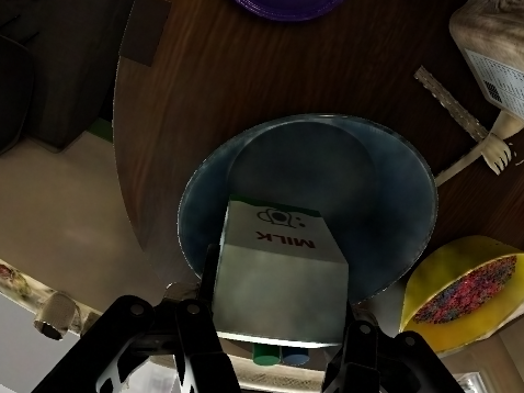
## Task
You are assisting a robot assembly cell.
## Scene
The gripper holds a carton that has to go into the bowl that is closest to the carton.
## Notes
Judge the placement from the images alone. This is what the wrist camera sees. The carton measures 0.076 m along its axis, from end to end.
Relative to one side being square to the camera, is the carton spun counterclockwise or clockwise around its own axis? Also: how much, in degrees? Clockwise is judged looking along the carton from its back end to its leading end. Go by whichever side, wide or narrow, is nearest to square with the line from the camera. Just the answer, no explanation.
clockwise, 20°
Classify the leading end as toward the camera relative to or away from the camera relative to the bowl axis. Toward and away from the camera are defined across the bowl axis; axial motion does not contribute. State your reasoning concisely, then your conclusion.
Leading end at (265, 243), bowl at (312, 241)
Gap along the axis ≈ 18.9 mm
Pushed straight in, it lands at (265, 221)
Its miss has a component of 25.1 px toward the camera
Scale that way ≈ 1.17 px/mm
Offset = 25.1 / 1.17 = 21.5 mm
=> toward
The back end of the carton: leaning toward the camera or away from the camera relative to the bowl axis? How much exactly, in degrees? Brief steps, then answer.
If it were straight, the carton would be seen about 44° from end-on
It's seen about 29° from end-on
Its back end leans 44 - 29 = 15° toward the camera, so its leading end points away from the camera
=> toward, 15°
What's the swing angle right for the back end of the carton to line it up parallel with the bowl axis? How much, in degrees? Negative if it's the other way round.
-5
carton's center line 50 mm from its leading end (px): (273, 297)
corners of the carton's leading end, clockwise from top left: (230, 192), (320, 210), (296, 284), (213, 271)
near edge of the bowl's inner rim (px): (304, 119)
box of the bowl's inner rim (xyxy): [181, 118, 433, 314]
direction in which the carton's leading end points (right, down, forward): [-0.09, -0.17, 0.98]
